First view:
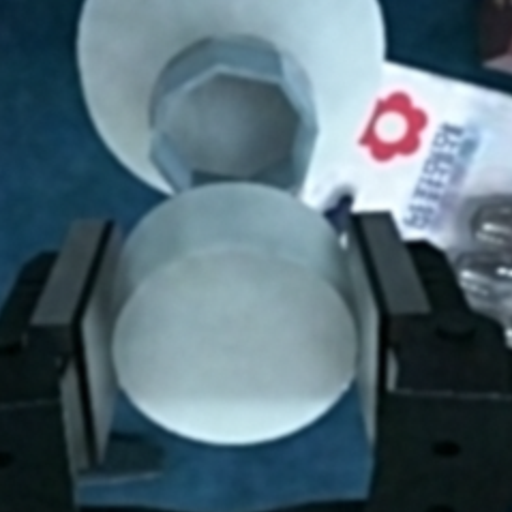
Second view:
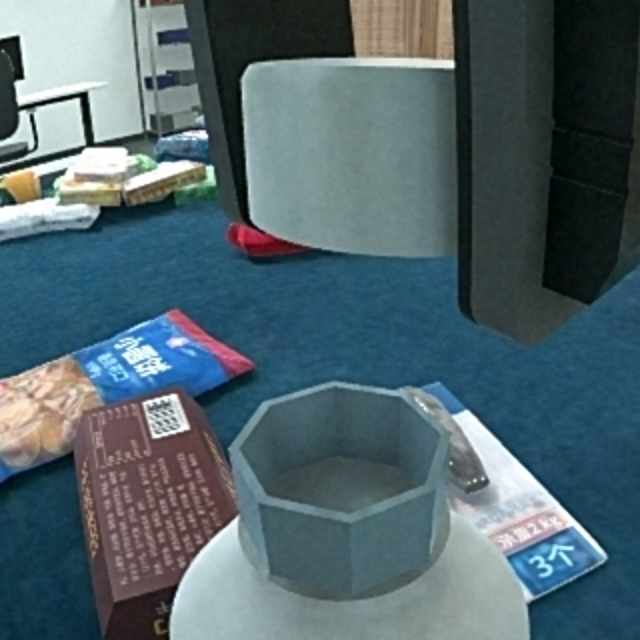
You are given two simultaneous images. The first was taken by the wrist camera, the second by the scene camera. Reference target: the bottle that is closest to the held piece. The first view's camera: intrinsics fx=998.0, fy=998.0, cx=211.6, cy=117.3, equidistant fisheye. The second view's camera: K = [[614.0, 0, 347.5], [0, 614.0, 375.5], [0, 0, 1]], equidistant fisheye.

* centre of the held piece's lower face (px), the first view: (233, 285)
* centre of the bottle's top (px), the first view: (232, 144)
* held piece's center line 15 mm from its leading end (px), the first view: (235, 344)
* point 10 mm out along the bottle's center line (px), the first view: (233, 169)
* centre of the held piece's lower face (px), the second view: (400, 206)
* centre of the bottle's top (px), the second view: (341, 441)
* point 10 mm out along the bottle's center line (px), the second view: (339, 379)
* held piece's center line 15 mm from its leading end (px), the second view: (403, 82)
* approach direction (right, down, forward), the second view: [0.02, 0.85, 0.53]
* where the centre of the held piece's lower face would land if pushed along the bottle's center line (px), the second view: (396, 413)
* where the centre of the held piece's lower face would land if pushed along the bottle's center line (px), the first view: (232, 195)
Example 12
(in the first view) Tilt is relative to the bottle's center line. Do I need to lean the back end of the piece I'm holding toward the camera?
Yes.
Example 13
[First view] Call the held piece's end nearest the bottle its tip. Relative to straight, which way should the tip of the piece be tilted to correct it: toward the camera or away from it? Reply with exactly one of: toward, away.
away
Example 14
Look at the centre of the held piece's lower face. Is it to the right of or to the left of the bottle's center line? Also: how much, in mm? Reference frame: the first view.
0 mm
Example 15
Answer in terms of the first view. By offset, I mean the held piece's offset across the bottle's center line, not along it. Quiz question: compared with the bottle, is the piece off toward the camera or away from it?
Away from it
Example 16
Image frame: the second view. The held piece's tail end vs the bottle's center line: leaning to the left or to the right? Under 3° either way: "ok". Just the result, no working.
ok
